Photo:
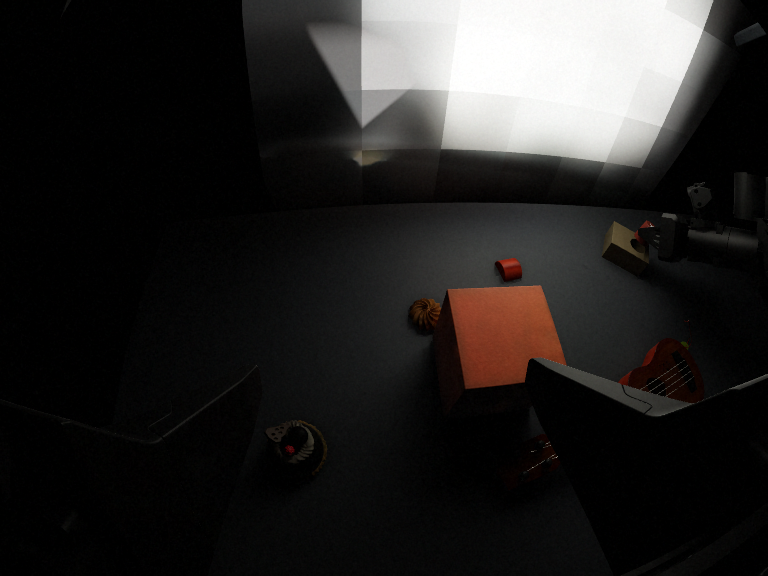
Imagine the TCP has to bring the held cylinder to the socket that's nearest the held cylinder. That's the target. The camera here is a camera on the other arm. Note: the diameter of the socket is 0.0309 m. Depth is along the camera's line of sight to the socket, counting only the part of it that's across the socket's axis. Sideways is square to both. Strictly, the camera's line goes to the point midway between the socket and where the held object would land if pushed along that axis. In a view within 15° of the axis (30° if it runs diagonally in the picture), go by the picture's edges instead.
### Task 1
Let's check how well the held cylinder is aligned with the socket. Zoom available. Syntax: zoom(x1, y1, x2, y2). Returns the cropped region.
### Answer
zoom(580, 180, 680, 280)
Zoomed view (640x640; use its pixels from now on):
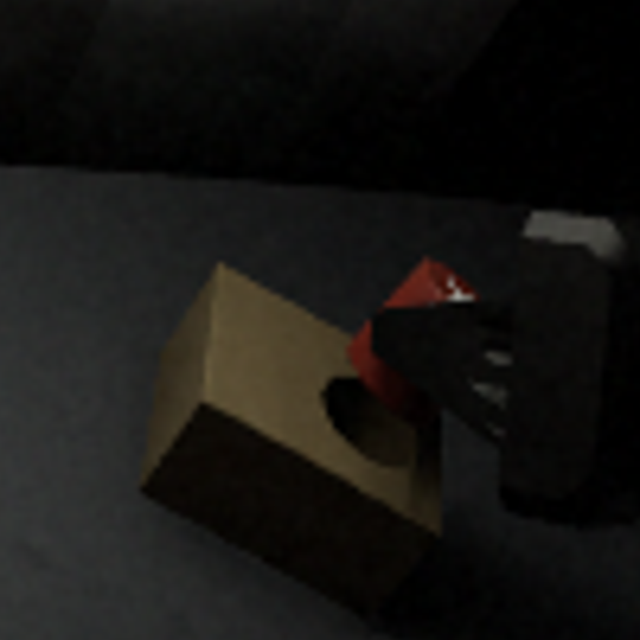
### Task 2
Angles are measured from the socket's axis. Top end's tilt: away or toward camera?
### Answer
away
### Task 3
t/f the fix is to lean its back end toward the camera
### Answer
true
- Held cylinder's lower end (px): (386, 386)
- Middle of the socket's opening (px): (370, 421)
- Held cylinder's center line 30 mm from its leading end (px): (459, 304)
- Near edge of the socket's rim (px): (351, 447)
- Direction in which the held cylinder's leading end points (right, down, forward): [-0.28, 0.60, 0.75]
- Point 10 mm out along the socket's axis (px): (389, 395)
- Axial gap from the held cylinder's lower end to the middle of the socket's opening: 11 mm
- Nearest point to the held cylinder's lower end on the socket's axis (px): (391, 393)
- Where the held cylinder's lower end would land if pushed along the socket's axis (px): (365, 414)
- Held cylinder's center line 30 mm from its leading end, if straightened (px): (444, 305)
